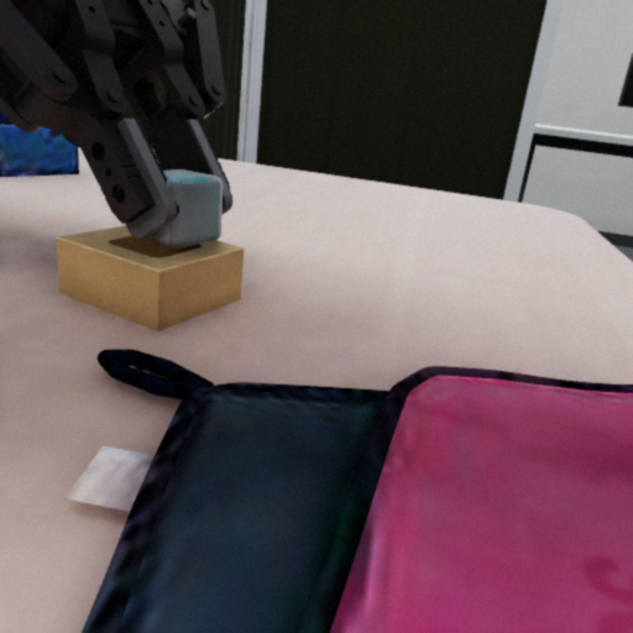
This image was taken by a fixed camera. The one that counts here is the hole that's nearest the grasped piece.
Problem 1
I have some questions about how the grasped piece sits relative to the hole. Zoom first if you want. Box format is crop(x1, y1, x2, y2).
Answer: crop(30, 100, 310, 380)
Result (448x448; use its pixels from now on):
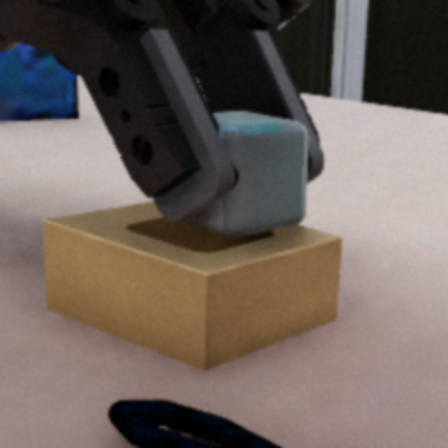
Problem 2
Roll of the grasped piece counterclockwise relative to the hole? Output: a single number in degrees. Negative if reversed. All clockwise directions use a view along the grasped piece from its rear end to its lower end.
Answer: -9
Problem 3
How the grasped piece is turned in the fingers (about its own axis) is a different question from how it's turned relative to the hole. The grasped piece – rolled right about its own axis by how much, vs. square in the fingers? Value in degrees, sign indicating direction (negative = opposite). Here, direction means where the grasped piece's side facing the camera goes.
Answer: -9
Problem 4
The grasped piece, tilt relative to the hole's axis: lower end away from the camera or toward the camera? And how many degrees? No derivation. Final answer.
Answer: 2° toward
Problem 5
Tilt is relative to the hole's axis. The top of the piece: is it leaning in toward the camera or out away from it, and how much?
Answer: Out away from the camera, 2 degrees
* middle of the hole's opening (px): (201, 230)
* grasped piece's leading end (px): (238, 223)
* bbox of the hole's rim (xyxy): [113, 209, 284, 254]
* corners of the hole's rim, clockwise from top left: (113, 225), (198, 209), (284, 234), (204, 254)
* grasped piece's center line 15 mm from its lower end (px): (237, 161)
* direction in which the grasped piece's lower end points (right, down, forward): [-0.07, 0.94, 0.34]
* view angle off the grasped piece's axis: 77°
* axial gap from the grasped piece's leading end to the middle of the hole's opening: 0.29 cm
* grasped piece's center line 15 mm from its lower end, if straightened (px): (240, 162)
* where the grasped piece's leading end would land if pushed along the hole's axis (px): (238, 234)
